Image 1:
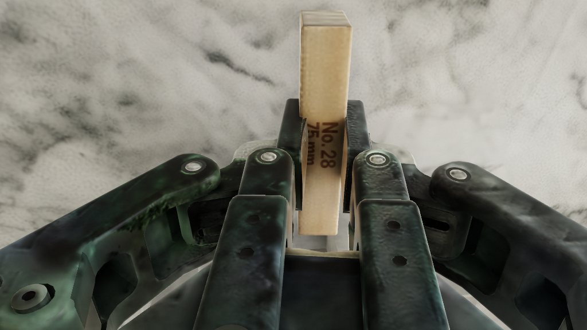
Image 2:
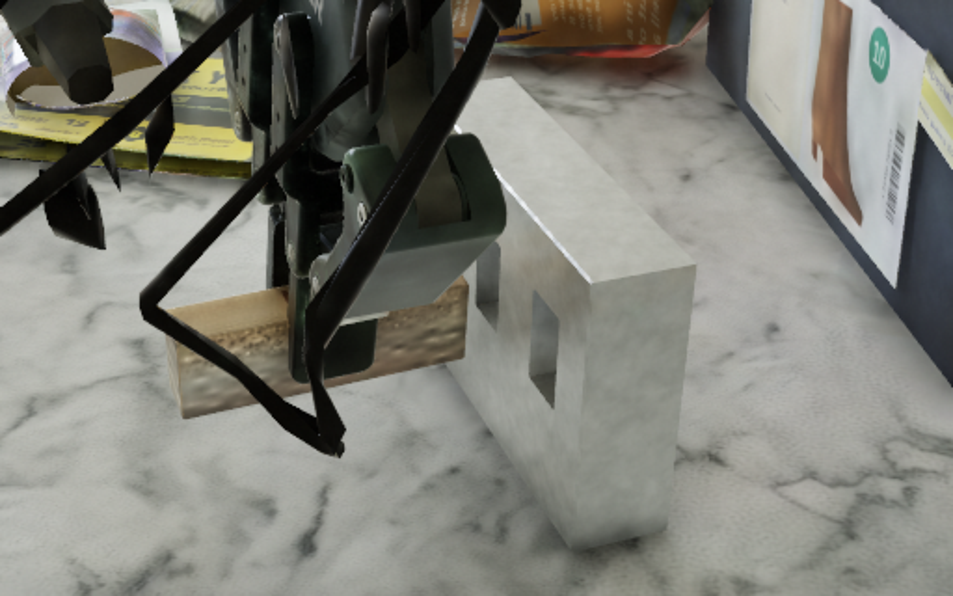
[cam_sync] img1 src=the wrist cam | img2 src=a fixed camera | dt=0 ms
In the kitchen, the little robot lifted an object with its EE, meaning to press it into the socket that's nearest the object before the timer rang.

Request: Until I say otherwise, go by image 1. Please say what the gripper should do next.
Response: Twist the object 8 degrees anticlockwise, as seen from its back end. Move the object 8 mm toward the viewer. Then slide it straight in.

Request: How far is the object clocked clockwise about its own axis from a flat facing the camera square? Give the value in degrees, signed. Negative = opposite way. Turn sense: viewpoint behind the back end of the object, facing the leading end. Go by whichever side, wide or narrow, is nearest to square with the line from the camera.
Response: -4

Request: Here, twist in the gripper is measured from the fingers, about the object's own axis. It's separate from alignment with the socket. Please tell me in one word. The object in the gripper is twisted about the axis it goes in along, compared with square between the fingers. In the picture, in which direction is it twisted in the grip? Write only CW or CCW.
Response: CCW

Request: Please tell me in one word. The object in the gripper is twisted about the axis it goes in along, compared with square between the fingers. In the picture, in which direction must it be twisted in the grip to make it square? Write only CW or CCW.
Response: CW
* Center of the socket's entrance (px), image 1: [315, 244]
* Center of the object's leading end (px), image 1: [315, 215]
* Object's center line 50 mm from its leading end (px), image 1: [321, 94]
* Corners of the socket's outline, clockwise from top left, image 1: [290, 224], [328, 221], [343, 267], [300, 270]
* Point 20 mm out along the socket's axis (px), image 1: [317, 202]
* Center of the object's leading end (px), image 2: [457, 306]
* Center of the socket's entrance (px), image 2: [487, 276]
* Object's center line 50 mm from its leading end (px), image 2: [271, 344]
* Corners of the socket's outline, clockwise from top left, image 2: [478, 219], [500, 247], [497, 334], [475, 304]
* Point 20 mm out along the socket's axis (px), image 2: [414, 289]
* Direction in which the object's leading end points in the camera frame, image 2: [0.93, -0.19, 0.32]
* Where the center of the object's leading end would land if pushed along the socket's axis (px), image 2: [484, 301]
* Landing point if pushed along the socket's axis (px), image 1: [314, 230]
